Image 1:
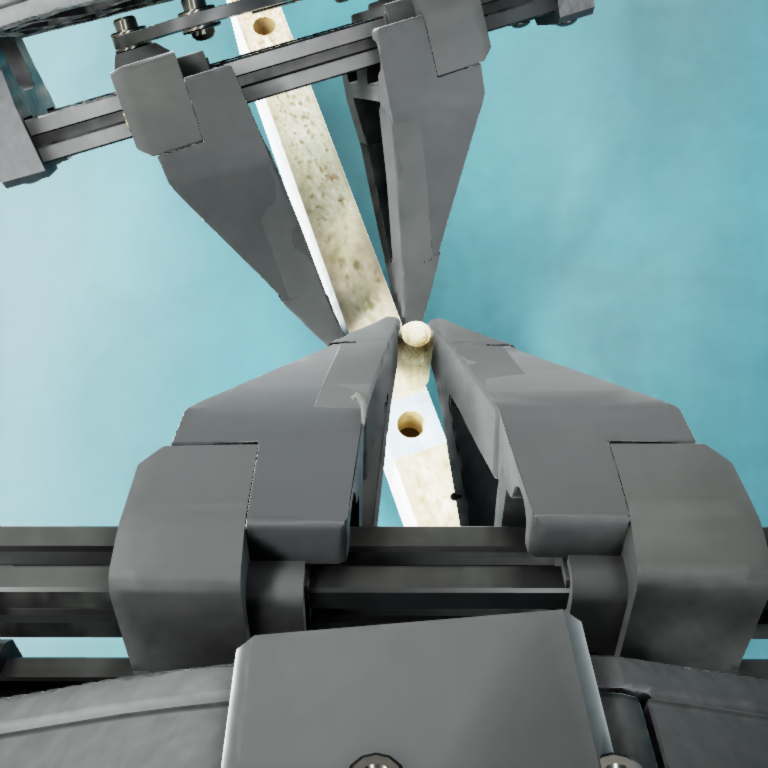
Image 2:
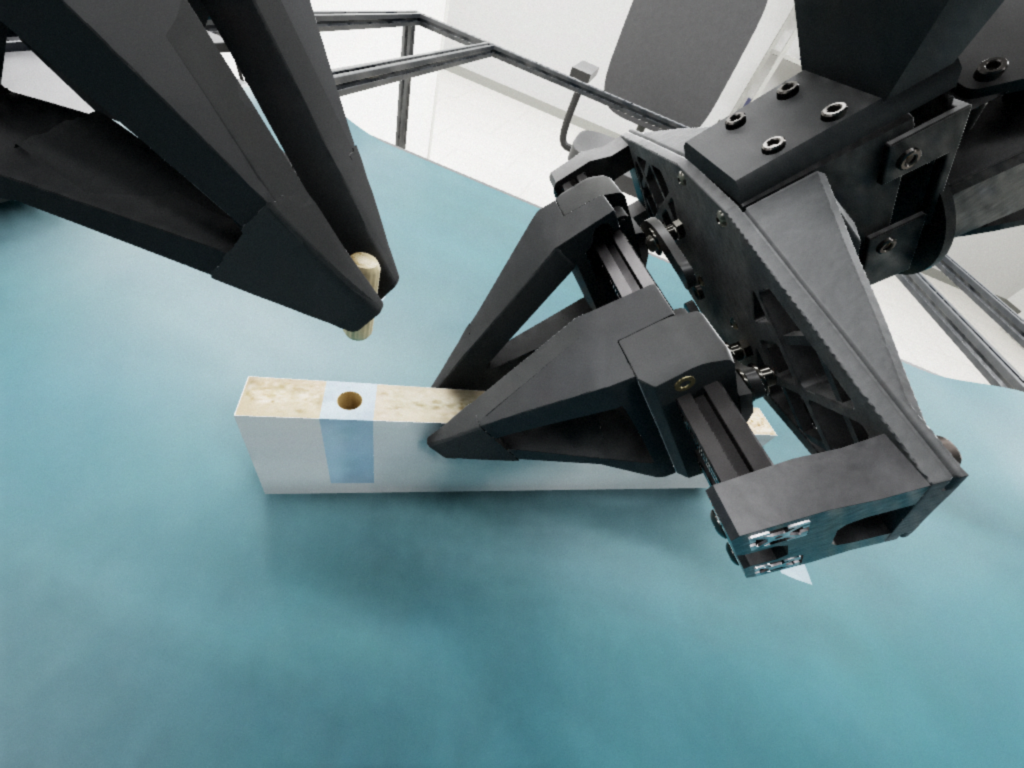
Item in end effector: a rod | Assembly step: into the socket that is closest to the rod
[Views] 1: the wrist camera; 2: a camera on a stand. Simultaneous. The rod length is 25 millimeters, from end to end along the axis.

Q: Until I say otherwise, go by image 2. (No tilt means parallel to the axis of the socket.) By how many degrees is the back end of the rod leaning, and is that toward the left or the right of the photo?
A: 3.4°, toward the right.
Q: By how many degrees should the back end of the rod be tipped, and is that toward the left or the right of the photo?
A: 3.4°, toward the left.
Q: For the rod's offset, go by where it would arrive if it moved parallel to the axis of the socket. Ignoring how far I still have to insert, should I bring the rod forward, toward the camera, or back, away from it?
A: I should bring it back.
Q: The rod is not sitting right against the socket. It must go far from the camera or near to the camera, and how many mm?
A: Far from the camera, by 0.6 mm.
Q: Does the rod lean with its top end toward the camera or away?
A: toward
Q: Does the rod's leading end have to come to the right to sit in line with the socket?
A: No
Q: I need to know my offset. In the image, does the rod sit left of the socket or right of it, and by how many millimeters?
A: Right of it, 2.4 mm
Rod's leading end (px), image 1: (412, 378)
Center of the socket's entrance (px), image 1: (410, 424)
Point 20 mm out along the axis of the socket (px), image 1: (413, 403)
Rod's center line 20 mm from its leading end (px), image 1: (415, 343)
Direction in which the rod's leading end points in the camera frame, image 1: [0.00, 0.39, 0.92]
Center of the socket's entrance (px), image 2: (349, 400)
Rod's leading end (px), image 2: (357, 332)
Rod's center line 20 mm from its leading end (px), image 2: (362, 276)
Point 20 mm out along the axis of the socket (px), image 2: (349, 360)
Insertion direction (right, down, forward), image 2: [-0.28, 0.65, 0.71]
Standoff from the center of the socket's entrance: 3.24 cm
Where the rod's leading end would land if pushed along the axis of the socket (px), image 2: (357, 401)
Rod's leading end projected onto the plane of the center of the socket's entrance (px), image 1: (409, 416)
